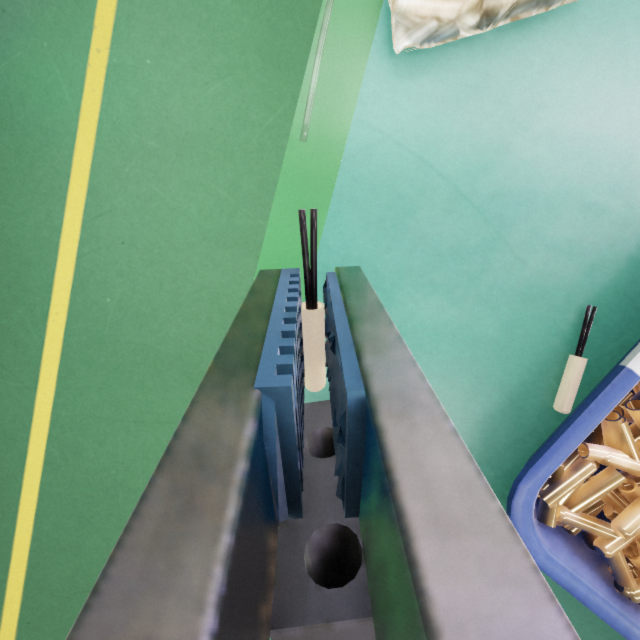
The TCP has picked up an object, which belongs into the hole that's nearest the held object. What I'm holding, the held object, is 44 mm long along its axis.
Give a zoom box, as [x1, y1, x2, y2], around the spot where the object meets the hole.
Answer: [200, 280, 440, 520]
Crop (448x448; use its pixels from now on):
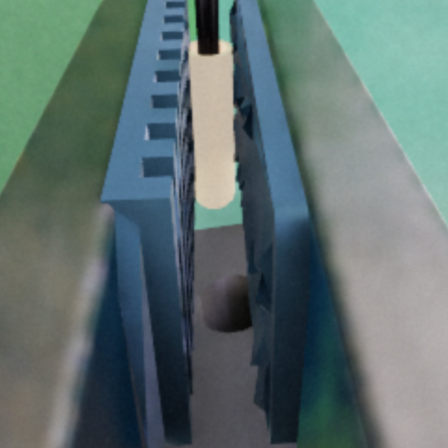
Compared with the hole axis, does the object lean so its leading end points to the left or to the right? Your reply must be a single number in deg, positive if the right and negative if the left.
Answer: -6
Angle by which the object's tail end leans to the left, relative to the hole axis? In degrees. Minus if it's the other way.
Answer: -6
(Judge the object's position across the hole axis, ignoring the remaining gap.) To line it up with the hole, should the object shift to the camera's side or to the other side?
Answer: the other side
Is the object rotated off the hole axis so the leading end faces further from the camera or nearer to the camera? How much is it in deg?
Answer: further, 5°
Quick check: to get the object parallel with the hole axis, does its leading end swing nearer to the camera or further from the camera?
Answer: nearer
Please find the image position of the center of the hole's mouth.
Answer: (233, 302)
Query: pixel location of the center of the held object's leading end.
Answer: (214, 200)
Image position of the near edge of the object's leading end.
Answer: (216, 213)
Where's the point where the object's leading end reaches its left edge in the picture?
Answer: (194, 202)
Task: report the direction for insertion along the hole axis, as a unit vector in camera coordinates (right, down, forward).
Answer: [0.14, 0.92, 0.37]
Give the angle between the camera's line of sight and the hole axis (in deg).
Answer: 47°
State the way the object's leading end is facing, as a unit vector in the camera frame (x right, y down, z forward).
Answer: [0.03, 0.90, 0.44]
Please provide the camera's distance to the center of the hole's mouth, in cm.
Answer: 9.4 cm
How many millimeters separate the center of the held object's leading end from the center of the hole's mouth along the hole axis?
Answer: 19.2 mm
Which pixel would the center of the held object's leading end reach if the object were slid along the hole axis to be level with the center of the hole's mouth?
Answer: (233, 306)
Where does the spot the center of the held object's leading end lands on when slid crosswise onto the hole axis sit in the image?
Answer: (214, 196)
